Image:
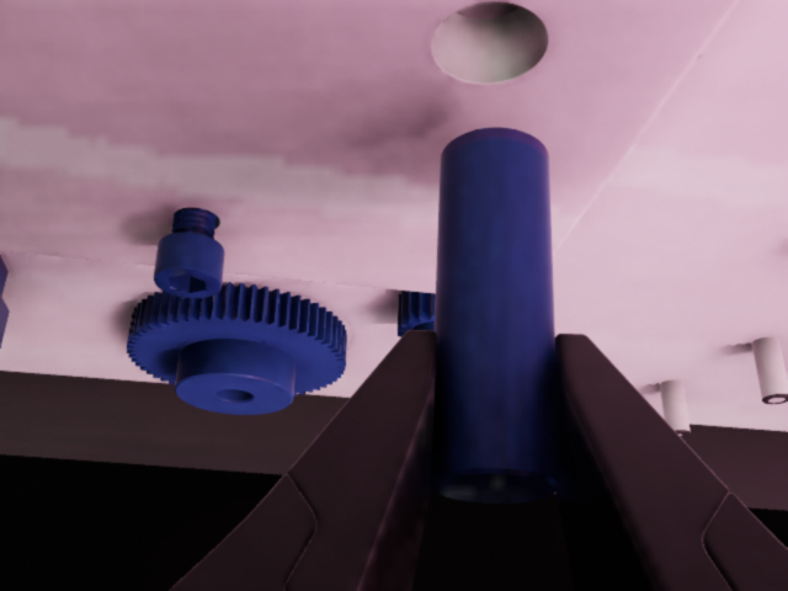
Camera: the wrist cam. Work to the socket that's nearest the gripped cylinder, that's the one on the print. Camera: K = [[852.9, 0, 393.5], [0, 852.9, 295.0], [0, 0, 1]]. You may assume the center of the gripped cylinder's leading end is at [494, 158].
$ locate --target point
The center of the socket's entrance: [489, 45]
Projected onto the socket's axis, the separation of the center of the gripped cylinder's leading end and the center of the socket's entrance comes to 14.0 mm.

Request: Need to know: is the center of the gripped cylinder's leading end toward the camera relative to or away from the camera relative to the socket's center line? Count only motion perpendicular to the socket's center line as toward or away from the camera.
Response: away
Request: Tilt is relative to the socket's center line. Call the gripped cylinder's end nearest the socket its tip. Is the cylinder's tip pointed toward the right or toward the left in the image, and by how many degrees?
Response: Toward the right, 2°
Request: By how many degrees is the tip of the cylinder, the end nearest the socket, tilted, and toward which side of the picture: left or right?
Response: 2° to the right
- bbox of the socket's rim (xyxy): [432, 2, 547, 83]
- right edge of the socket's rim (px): [547, 41]
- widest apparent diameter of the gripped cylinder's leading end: 108 px
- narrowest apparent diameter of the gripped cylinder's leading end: 63 px
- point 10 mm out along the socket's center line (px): [491, 99]
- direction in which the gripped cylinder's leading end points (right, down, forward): [0.05, -0.90, 0.44]
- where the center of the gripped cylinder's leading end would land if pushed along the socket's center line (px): [491, 84]
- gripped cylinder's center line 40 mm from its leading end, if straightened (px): [506, 415]
